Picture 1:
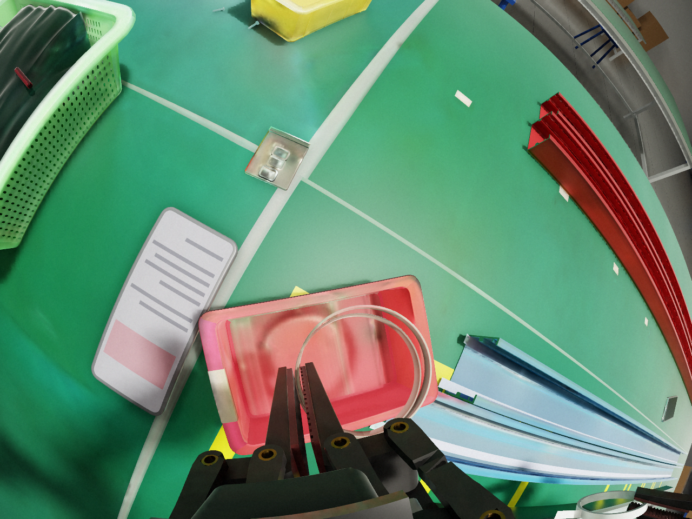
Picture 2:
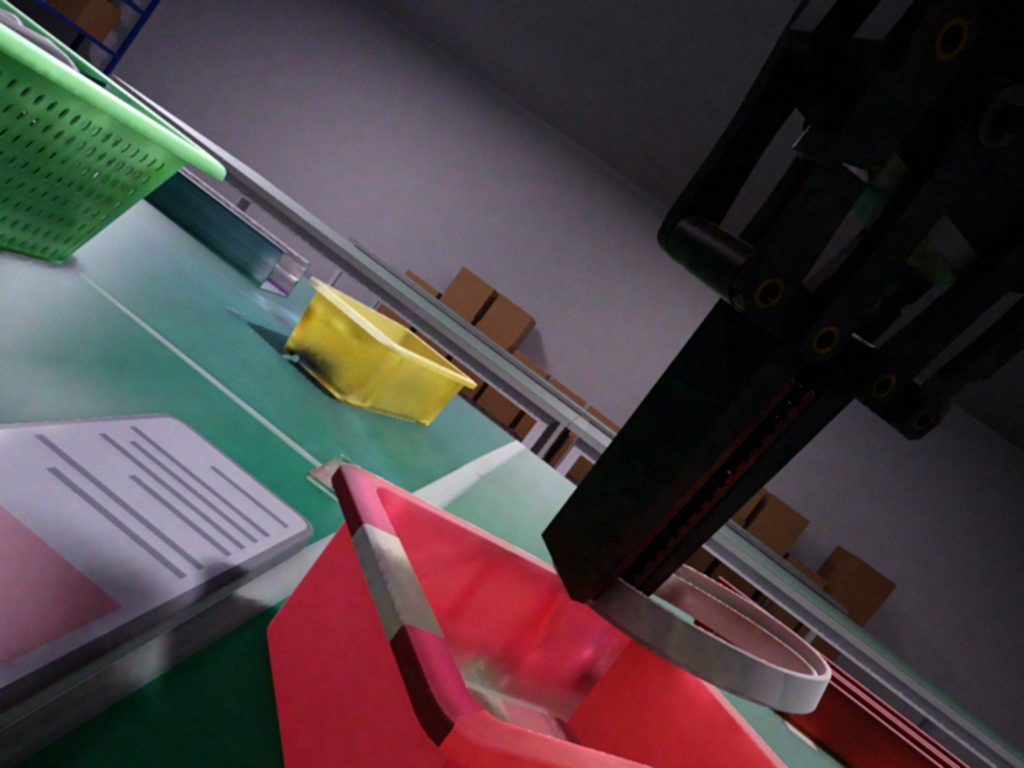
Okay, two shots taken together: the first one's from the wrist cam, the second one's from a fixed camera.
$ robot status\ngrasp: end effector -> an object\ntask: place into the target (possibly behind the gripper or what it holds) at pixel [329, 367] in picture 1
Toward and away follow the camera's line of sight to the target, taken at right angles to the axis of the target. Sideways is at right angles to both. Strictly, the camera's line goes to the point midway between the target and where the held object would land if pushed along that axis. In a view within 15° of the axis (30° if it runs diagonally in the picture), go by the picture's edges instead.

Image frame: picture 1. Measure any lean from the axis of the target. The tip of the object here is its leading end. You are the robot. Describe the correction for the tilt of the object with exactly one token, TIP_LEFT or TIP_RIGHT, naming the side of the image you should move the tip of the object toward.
TIP_LEFT

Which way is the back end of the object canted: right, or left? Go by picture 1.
It's canted left.

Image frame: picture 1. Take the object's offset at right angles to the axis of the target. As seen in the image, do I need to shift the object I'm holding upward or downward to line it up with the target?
upward

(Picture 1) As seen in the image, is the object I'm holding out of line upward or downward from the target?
downward

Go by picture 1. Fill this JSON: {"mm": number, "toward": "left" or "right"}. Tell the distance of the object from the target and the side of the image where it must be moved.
{"mm": 15, "toward": "left"}

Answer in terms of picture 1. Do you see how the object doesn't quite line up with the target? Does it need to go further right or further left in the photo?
It needs to go further left.

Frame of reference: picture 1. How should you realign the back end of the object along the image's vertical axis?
Tilt it down
